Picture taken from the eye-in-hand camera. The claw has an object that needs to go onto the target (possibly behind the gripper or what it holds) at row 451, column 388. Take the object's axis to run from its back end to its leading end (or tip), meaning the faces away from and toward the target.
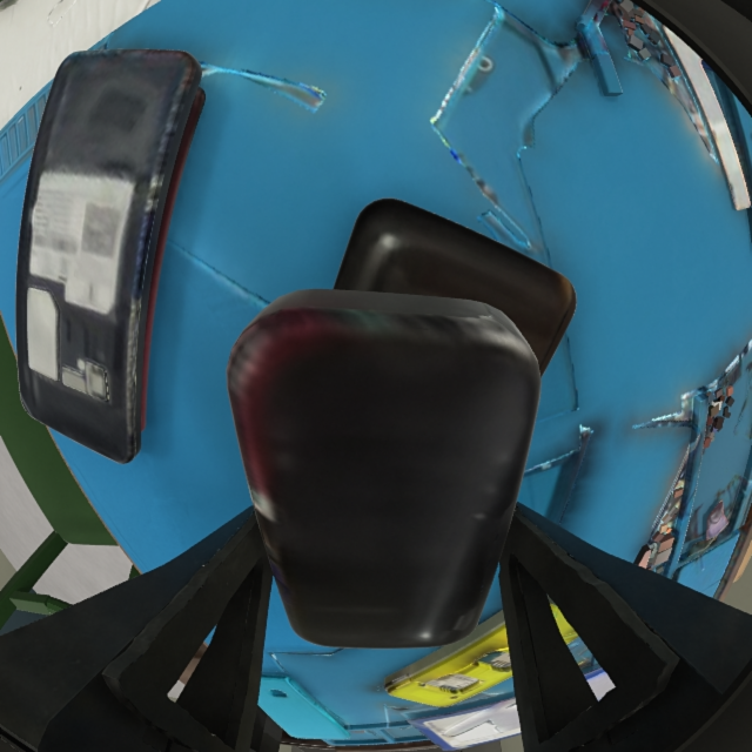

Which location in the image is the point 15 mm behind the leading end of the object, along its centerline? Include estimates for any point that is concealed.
x=394, y=560
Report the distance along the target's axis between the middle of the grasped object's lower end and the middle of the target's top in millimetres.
20.0 mm
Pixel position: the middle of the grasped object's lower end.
x=392, y=514
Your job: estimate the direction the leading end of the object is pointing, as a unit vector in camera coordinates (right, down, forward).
[0.01, -0.47, 0.88]
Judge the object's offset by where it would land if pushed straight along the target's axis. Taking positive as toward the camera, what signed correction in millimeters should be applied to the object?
+7.5 mm
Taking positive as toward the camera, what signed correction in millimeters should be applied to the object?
+7.5 mm
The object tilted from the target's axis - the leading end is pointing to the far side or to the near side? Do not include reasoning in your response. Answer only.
near side
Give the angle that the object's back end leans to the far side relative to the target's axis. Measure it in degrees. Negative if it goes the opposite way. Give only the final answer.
8
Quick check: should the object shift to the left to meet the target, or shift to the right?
It should shift to the left.
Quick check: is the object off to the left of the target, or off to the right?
It's off to the right.
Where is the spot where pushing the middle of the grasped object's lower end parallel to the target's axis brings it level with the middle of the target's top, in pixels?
x=392, y=472
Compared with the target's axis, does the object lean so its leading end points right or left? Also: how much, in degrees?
left, 1 deg
